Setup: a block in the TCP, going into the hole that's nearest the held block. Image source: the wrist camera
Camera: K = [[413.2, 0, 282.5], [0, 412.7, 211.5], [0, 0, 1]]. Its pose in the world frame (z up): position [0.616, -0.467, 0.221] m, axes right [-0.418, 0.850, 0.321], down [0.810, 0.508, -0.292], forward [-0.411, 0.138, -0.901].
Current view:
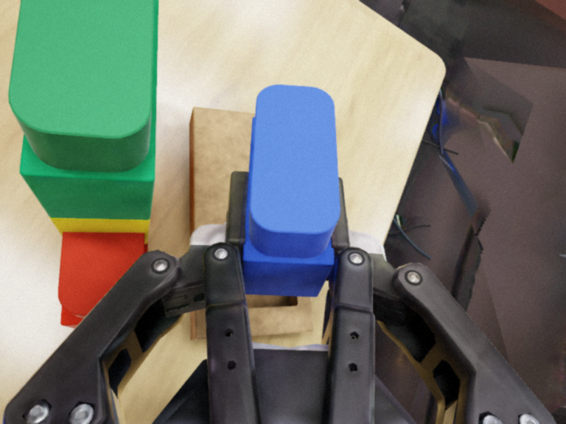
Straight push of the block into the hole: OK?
No. Swing the block's tail end 14° right and 10° toward the bottom of the picture, pivoting on its leading end. Twist it 7° counterclockwise, as seen from its tail end. Then push it straight in.

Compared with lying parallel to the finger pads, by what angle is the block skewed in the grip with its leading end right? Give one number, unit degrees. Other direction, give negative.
0

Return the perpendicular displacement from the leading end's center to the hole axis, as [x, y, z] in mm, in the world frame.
[0.5, -0.3, 0.0]

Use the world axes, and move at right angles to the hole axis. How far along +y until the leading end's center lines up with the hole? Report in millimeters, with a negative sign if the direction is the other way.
0

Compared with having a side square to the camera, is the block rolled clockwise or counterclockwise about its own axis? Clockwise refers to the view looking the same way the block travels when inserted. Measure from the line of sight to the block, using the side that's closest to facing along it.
counterclockwise

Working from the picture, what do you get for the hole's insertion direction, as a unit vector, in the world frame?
[0.00, 0.00, -1.00]
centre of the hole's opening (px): (263, 243)
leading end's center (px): (282, 228)
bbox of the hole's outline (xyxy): [229, 183, 297, 308]
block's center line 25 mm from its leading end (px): (287, 200)
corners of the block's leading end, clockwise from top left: (251, 168), (315, 172), (318, 297), (243, 294)
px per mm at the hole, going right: 1.9
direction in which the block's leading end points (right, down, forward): [-0.08, 0.47, 0.88]
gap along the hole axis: 30 mm
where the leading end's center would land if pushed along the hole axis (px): (264, 242)
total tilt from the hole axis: 18°
